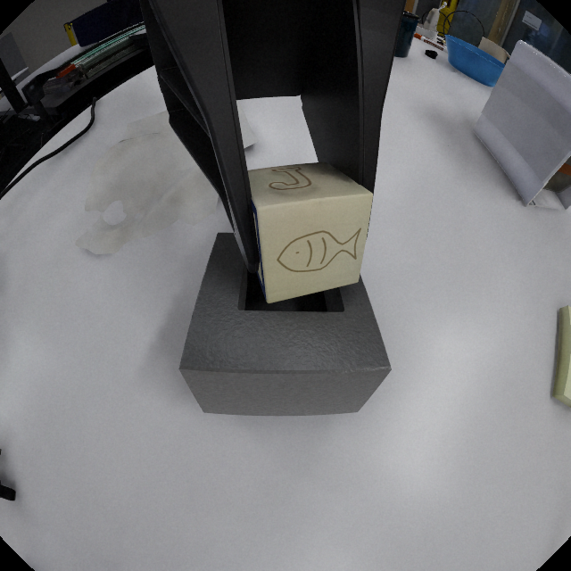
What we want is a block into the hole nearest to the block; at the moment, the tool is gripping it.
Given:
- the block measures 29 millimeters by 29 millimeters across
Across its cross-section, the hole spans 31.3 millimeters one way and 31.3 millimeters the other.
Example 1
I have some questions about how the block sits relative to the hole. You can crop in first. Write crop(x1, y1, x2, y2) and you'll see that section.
crop(190, 100, 410, 320)
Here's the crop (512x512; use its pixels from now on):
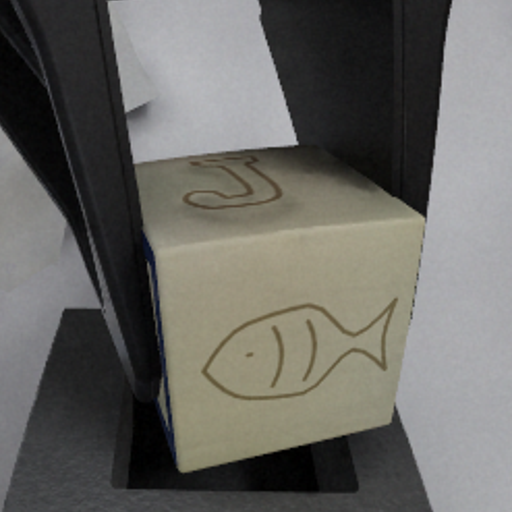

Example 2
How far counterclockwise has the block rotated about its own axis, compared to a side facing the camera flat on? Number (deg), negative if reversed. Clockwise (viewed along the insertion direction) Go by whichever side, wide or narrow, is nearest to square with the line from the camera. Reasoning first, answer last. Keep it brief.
Across its leading end, its midline runs from (153, 403) to (346, 363)
Square to the camera, that would run from (152, 382) to (356, 382)
So it's rolled about 19° counterclockwise
Answer: 19

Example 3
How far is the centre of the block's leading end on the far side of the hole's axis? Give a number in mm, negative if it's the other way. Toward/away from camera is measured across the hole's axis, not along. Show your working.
Leading end at (254, 382), hole at (232, 408)
Gap along the axis ≈ 2.9 mm
Pushed straight in, it lands at (252, 397)
Its miss has a component of 12.5 px away from the camera
Scale that way ≈ 4.48 px/mm
Offset = 12.5 / 4.48 = 2.8 mm
Answer: 2.8

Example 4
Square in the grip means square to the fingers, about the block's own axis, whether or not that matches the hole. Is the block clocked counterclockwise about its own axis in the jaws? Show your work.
Across its leading end, its midline runs from (153, 403) to (346, 363)
Square in the fingers, that would run from (153, 400) to (348, 365)
So it's rolled about 2° counterclockwise
Answer: Yes

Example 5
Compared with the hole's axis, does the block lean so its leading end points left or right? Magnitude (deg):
5 deg right

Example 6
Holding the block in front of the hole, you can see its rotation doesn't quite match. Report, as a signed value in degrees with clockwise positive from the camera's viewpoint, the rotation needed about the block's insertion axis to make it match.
+15 degrees

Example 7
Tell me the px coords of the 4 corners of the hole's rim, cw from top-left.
(130, 342), (323, 349), (360, 492), (109, 488)

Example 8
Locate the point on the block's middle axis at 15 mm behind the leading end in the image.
(254, 288)

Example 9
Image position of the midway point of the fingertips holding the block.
(281, 364)

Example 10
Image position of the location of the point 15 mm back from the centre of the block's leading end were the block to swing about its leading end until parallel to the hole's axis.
(265, 289)

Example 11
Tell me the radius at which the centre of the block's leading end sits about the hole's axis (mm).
3.9
